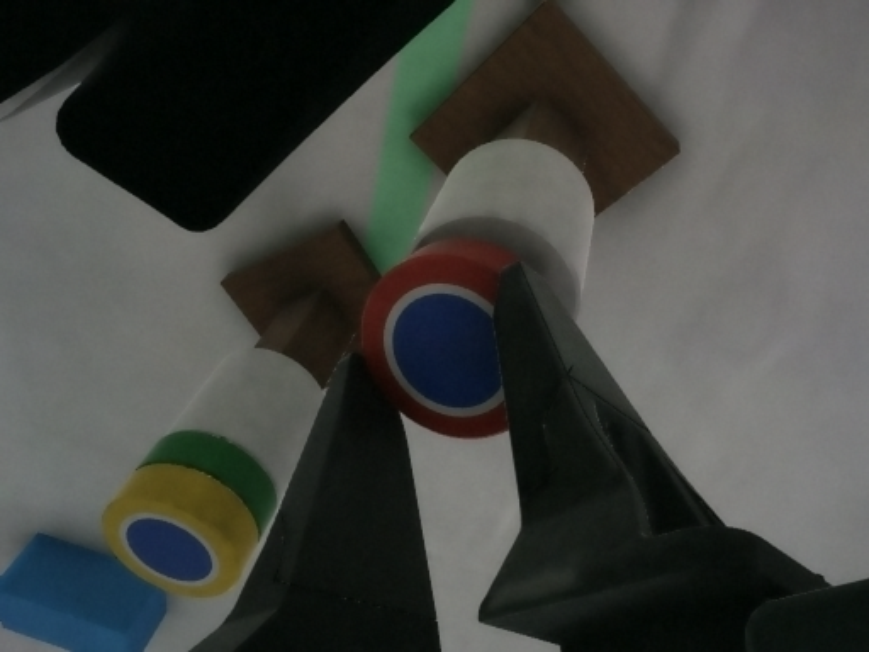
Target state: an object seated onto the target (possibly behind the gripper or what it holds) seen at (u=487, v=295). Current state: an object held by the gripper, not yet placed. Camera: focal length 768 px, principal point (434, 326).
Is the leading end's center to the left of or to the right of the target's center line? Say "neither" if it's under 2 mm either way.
neither
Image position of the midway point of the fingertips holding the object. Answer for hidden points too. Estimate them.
(443, 323)
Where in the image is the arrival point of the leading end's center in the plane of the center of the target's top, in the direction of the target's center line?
(477, 310)
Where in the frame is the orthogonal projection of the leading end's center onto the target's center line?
(481, 313)
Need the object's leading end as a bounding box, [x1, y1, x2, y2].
[386, 237, 563, 412]
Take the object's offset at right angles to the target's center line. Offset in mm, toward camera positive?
-4.7 mm
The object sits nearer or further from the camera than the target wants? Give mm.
Further, 4.7 mm.
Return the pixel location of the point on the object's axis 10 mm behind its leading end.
(454, 346)
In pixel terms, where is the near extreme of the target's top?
(515, 217)
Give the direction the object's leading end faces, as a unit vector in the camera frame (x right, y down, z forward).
[0.38, -0.37, 0.85]
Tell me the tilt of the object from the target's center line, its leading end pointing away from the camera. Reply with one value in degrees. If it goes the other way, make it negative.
8
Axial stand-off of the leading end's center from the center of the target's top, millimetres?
7.1 mm
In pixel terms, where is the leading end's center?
(471, 328)
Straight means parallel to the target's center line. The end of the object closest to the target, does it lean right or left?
It leans right.
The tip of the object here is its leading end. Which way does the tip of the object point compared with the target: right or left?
Right
